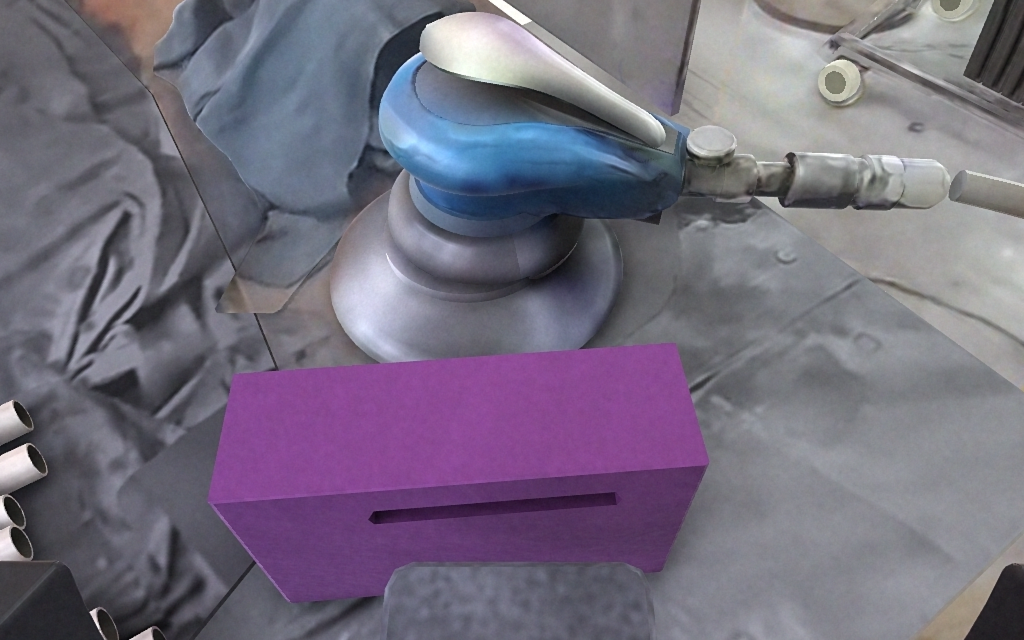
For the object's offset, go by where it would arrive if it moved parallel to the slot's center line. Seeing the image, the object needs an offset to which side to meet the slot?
The left
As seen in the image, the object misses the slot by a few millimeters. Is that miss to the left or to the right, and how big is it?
To the right, 4 mm
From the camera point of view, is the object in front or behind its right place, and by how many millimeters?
In front, 2 mm
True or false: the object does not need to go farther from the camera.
False
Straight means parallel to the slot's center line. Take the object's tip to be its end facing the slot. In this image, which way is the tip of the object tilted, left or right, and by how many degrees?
Right, 4.9 degrees
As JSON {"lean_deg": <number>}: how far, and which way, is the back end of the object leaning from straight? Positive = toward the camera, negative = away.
{"lean_deg": -3.4}
